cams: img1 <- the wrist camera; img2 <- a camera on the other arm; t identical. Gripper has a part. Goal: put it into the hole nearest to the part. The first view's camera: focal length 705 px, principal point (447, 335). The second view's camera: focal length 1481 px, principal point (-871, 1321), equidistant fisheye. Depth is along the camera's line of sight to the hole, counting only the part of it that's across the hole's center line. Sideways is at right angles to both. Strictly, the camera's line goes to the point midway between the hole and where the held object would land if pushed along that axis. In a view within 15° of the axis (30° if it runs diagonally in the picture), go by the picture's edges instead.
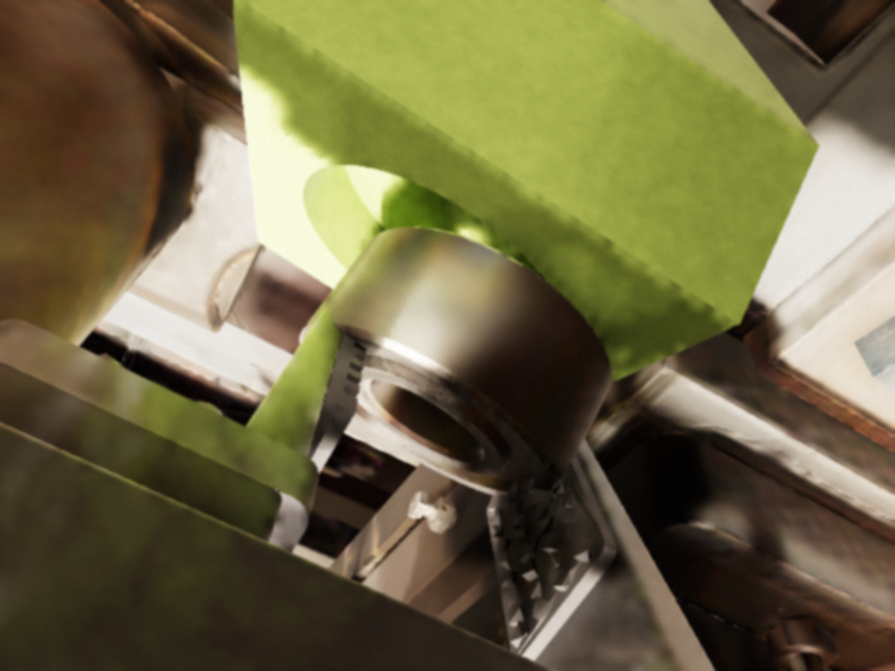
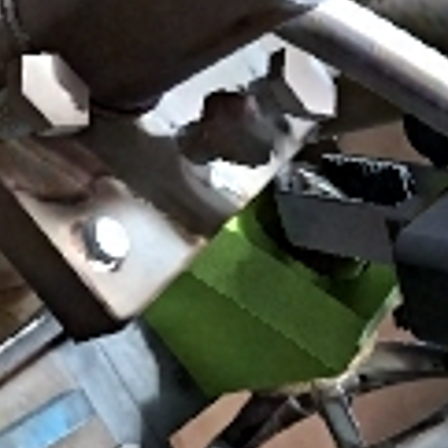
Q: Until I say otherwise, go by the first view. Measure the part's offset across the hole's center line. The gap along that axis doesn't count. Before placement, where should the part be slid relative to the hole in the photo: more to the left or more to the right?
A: It should be slid more to the left.

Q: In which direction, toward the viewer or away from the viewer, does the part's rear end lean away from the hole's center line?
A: toward

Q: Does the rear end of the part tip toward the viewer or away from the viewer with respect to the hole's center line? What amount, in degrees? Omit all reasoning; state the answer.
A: 4 degrees toward

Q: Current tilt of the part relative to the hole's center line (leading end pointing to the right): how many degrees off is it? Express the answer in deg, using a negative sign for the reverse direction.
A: 1

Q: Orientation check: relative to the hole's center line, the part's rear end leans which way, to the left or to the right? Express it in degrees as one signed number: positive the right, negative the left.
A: -1
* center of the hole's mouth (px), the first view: (431, 275)
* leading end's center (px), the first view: (483, 322)
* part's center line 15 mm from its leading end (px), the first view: (442, 389)
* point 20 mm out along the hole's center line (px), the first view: (373, 364)
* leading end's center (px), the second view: (306, 236)
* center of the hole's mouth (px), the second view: (311, 229)
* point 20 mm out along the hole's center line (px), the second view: (325, 195)
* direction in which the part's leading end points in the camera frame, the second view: [0.20, 0.12, 0.97]
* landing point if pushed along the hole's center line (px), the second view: (304, 241)
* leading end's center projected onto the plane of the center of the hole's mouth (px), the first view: (490, 310)

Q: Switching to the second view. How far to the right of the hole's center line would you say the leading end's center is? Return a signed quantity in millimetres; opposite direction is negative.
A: -0.6
